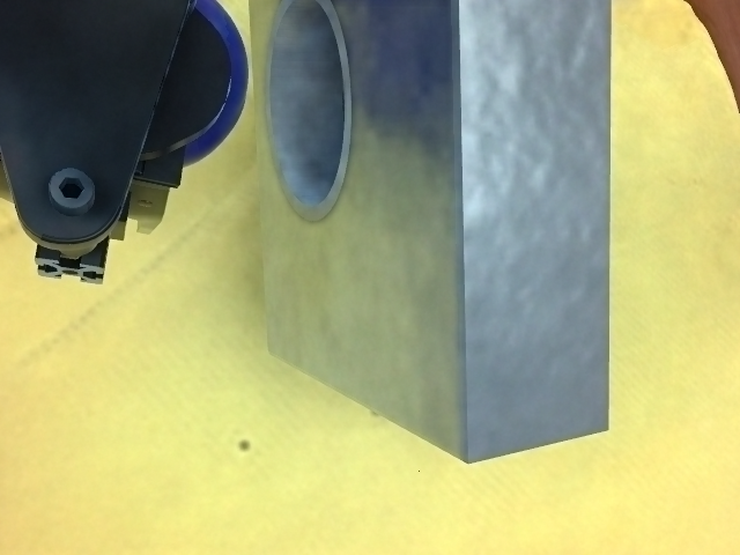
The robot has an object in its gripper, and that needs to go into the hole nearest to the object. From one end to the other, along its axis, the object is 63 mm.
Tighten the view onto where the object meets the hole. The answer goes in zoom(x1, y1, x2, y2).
zoom(90, 0, 460, 370)
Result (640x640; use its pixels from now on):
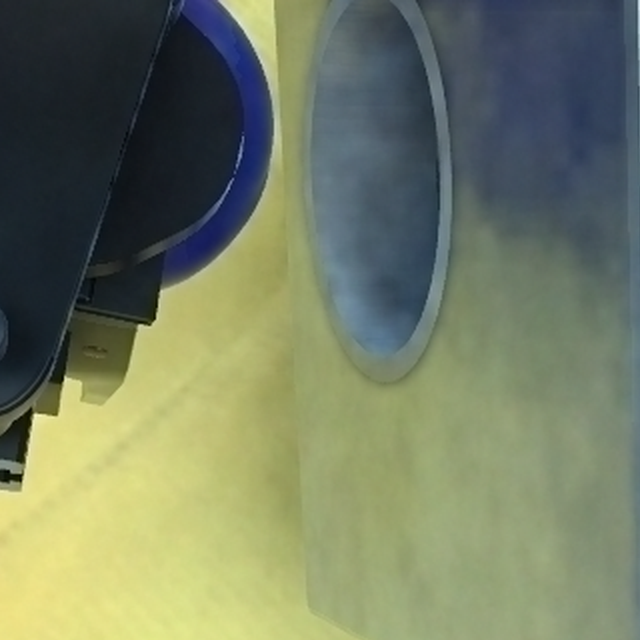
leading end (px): [269, 170]
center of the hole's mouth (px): [369, 179]
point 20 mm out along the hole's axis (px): [197, 180]
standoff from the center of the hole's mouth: 9.2 mm
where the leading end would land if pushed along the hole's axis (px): [343, 170]

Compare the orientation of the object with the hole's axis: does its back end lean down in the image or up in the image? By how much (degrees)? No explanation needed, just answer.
15 degrees up

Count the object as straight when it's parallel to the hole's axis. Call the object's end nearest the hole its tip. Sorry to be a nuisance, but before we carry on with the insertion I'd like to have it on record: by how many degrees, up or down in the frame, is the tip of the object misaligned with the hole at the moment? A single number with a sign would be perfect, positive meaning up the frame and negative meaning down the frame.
-15°

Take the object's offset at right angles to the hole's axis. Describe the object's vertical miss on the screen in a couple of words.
Too far up

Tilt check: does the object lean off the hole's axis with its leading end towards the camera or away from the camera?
towards

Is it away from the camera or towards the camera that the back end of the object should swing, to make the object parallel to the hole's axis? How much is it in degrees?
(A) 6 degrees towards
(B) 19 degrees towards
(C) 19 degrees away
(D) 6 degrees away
B

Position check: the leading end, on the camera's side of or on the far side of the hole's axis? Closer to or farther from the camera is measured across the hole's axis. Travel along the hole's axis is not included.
far side
